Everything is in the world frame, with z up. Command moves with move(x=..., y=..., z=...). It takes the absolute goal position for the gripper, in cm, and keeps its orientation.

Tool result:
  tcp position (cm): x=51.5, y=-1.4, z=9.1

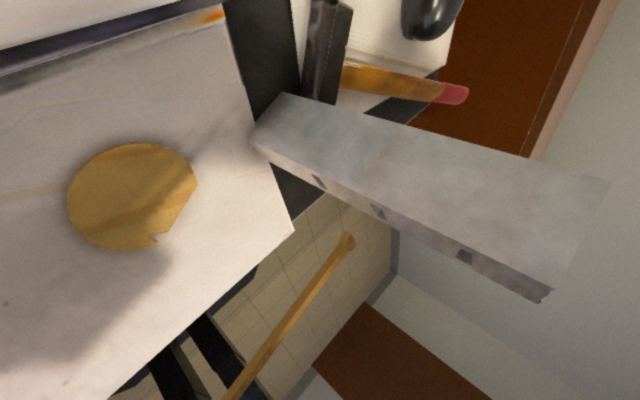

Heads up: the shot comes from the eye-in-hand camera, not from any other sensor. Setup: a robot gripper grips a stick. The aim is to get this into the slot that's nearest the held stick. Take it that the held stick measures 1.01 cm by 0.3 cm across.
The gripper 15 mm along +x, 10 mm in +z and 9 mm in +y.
move(x=53.0, y=-0.5, z=10.1)
